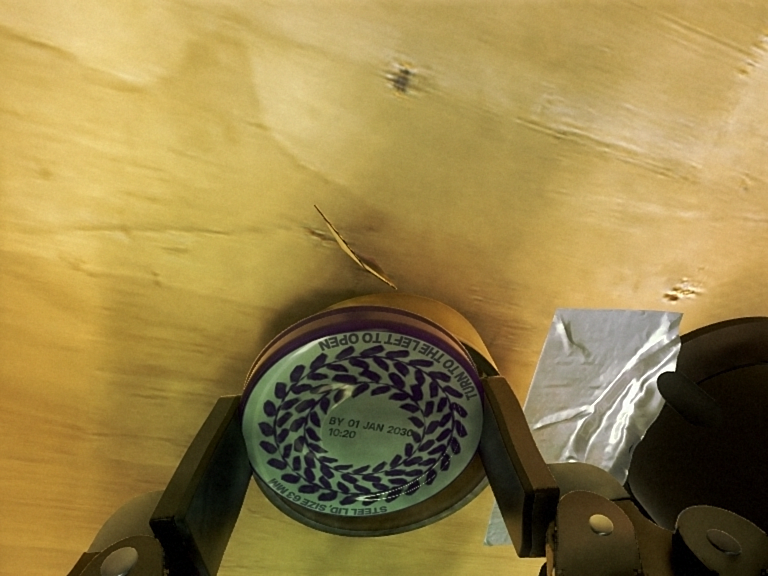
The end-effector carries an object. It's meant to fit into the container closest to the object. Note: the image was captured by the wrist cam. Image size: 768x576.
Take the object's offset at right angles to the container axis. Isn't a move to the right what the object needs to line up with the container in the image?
Yes

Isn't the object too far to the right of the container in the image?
No

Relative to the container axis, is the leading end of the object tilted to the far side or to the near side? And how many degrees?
0°

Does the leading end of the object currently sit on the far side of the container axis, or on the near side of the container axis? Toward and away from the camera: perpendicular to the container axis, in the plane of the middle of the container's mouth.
near side

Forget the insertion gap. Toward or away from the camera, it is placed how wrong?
Too much toward the camera

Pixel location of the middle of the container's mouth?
[382, 444]

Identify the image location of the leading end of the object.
[364, 409]

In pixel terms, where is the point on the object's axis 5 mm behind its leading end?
[365, 422]

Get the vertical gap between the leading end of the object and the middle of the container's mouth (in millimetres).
3.4 mm

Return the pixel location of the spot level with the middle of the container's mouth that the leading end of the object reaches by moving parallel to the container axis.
[364, 401]

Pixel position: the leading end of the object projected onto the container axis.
[383, 453]
